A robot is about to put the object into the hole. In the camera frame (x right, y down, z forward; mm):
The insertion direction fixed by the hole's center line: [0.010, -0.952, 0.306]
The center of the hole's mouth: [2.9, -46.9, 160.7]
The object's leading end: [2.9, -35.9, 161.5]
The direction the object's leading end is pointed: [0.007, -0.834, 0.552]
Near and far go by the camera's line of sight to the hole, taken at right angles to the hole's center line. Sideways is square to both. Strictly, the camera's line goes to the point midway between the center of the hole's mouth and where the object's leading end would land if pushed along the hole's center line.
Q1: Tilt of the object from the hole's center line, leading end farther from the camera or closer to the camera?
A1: farther
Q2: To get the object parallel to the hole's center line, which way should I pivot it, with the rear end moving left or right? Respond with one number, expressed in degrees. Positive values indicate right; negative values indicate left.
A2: 0
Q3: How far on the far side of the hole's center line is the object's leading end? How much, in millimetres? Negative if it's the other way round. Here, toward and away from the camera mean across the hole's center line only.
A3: 4.1
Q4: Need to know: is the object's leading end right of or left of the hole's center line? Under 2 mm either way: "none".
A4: none
